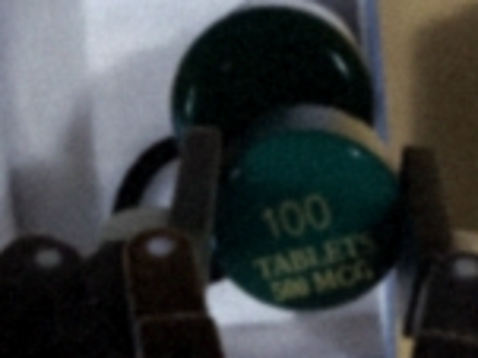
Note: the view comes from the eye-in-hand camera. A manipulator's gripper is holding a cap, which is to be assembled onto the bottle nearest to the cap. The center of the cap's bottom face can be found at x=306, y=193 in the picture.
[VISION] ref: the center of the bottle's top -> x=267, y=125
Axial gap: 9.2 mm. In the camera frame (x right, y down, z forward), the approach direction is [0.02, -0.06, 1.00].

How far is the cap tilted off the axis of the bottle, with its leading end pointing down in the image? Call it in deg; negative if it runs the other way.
-10
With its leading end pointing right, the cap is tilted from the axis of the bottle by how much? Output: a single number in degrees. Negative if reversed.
-1
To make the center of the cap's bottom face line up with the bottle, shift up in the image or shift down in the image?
up
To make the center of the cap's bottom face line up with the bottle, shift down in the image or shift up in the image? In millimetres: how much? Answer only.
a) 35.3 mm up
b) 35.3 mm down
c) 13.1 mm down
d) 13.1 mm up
d
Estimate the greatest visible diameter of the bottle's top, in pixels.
142
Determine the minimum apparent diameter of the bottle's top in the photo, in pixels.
138
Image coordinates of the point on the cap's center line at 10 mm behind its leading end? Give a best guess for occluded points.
x=306, y=212
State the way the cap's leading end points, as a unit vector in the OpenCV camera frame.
[0.01, -0.23, 0.97]
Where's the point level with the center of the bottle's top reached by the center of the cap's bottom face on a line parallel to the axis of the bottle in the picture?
x=306, y=183
